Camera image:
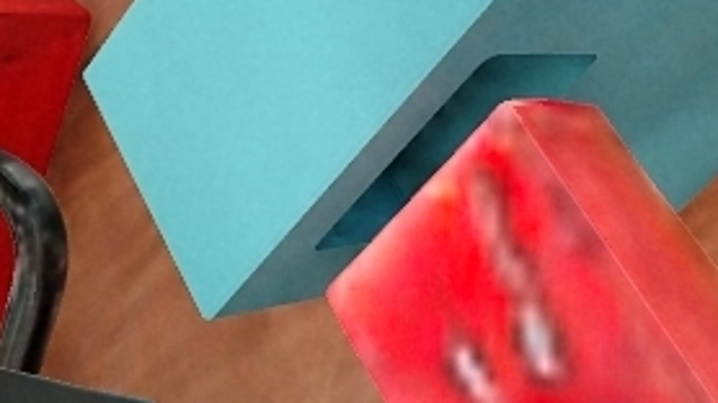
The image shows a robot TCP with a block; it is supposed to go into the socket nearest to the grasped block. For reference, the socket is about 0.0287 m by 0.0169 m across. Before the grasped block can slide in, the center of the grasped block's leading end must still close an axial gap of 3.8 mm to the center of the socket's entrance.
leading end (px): x=459, y=193
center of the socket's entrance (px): x=456, y=152
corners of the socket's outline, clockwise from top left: x=489, y=53, x=601, y=54, x=429, y=232, x=309, y=252
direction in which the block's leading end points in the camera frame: [-0.54, -0.72, 0.43]
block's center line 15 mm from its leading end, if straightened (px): x=542, y=329
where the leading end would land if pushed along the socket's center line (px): x=439, y=161

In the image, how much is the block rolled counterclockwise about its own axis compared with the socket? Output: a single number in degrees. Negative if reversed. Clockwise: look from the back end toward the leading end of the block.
-5

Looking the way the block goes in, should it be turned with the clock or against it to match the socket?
Against it

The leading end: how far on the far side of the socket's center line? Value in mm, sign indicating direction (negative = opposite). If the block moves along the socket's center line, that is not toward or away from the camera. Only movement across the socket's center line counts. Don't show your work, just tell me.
0

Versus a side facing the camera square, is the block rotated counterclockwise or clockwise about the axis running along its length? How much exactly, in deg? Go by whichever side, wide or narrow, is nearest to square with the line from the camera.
31 degrees counterclockwise

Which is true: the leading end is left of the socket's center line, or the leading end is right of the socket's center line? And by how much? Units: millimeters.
2 mm left

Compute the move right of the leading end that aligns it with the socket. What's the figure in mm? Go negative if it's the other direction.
2

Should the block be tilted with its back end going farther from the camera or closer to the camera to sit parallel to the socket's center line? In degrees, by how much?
2 degrees farther

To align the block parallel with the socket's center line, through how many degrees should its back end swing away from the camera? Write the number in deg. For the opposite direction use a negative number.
2
